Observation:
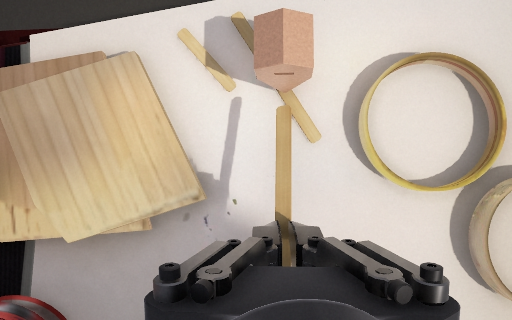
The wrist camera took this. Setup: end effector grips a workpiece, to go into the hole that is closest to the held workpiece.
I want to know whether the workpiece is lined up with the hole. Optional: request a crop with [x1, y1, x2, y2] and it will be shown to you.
[220, 50, 350, 180]
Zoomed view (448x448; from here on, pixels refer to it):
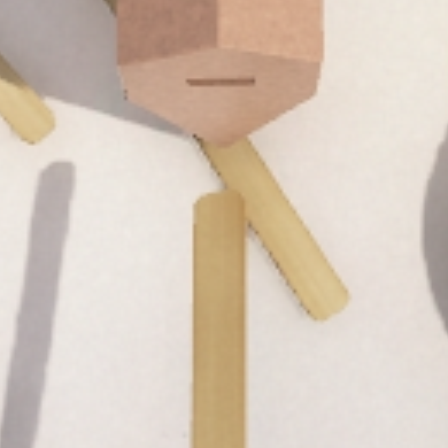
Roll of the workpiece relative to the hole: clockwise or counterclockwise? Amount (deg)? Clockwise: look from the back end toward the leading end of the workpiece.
Can't tell exactly from this view: probably between 0.0 degrees and 31.0 degrees counterclockwise. I'd look again from closer, or from another side.
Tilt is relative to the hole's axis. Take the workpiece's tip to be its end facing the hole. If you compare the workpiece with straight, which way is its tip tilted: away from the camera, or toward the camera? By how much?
Away from the camera, 10.4 degrees
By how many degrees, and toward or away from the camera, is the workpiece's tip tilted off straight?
10.4 degrees, away from the camera.
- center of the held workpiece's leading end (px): (220, 192)
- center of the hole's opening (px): (220, 82)
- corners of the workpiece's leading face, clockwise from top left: (195, 194), (241, 187), (245, 190), (198, 197)
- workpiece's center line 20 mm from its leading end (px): (219, 300)
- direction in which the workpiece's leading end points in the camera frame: [0.02, -0.97, 0.26]
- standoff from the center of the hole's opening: 20 mm
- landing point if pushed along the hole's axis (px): (219, 82)
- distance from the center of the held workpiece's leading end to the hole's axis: 0 mm
